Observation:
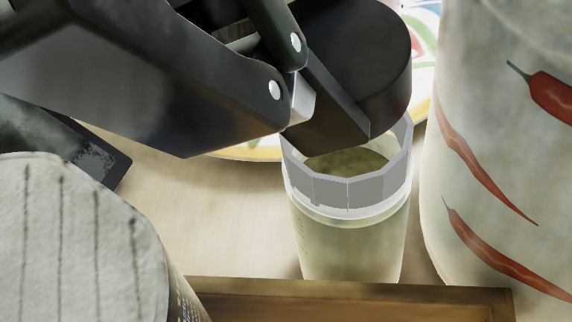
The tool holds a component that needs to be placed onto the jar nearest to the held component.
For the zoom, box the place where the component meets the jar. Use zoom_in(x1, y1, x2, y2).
zoom_in(260, 0, 530, 270)
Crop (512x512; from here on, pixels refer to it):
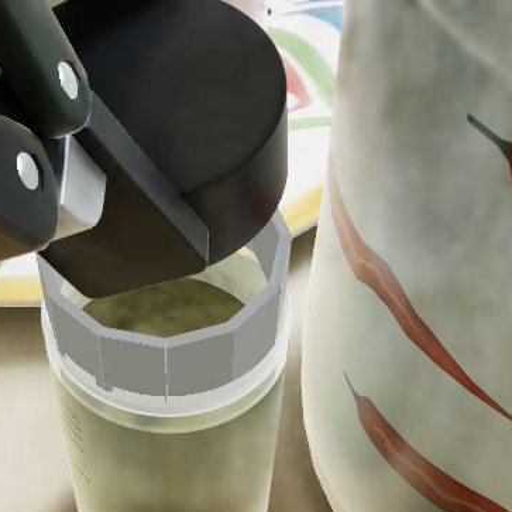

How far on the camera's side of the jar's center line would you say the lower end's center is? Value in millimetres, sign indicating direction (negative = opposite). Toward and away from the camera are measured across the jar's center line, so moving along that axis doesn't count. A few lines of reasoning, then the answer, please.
Lower end at [141, 166], jar at [162, 239]
Gap along the axis ≈ 6.9 mm
Pushed straight on, it lands at [143, 192]
Its miss has a component of 48.3 px further from the camera
Scale that way ≈ 4.39 px/mm
Offset = 48.3 / 4.39 = 11.0 mm
=> -11.0

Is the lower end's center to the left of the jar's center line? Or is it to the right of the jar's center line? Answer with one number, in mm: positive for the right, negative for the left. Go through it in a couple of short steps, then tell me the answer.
Lower end at [141, 166], jar at [162, 239]
Gap along the axis ≈ 6.9 mm
Pushed straight on, it lands at [143, 192]
Its miss has a component of 16.0 px to the left
Scale that way ≈ 5.71 px/mm
Offset = 16.0 / 5.71 = 2.8 mm
=> -2.8

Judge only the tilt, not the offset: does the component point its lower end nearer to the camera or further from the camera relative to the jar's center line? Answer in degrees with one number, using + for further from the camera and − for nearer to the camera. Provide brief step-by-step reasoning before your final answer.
Lower end at [141, 166]
20 mm back along its center line: [129, 83]
If it were straight, that would be at [135, 81]
The difference has a component of 1.0 px nearer to the camera
At about 4.41 px/mm, that's 1.0 / 4.41 = 0.2 mm
Its upper end leans asin(0.2 / 20) = 1° that way, so its lower end points further from the camera
=> 1

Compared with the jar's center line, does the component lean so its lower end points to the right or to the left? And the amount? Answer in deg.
3° right

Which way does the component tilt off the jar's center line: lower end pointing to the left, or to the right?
right
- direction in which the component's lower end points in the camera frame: [0.16, 0.56, 0.81]
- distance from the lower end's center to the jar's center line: 11.3 mm
